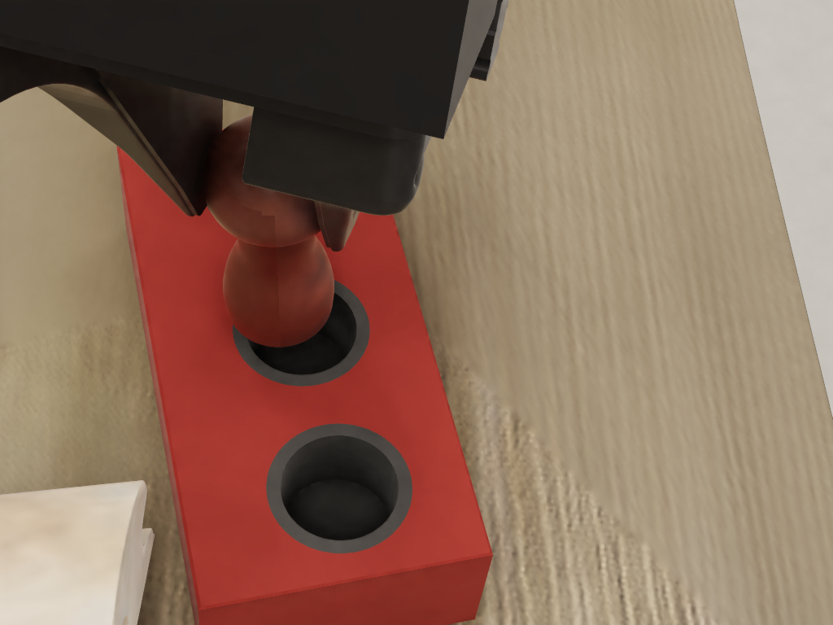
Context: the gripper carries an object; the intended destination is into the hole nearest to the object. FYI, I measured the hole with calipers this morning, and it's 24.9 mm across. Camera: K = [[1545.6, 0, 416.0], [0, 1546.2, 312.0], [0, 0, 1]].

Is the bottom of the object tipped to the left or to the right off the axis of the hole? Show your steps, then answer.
Bottom at (279, 301)
30 mm back along its center line: (275, 229)
If it were straight, that would be at (281, 218)
The difference has a component of 5.0 px to the left
At about 4.9 px/mm, that's 5.0 / 4.9 = 1.0 mm
Its top leans asin(1.0 / 30) = 2° that way, so its bottom points to the right
So: right
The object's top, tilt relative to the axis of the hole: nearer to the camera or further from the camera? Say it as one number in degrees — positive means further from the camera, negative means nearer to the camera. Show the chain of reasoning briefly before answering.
If it were straight, the object would be seen about 35° from end-on
It's seen about 29° from end-on
Its top leans 35 - 29 = 6° nearer to the camera, so its bottom points further from the camera
So: -6
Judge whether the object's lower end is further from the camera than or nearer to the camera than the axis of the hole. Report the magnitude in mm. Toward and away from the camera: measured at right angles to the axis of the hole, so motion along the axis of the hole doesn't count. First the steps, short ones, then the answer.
Bottom at (279, 301), hole at (301, 327)
Gap along the axis ≈ 8.2 mm
Pushed straight in, it lands at (279, 322)
Its miss has a component of 4.7 px further from the camera
Scale that way ≈ 3.67 px/mm
Offset = 4.7 / 3.67 = 1.3 mm
So: further, 1.3 mm
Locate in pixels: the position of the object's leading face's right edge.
(332, 302)
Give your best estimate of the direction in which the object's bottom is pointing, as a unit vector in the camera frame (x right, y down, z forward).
[-0.05, 0.48, 0.87]
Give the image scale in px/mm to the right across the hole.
4.4
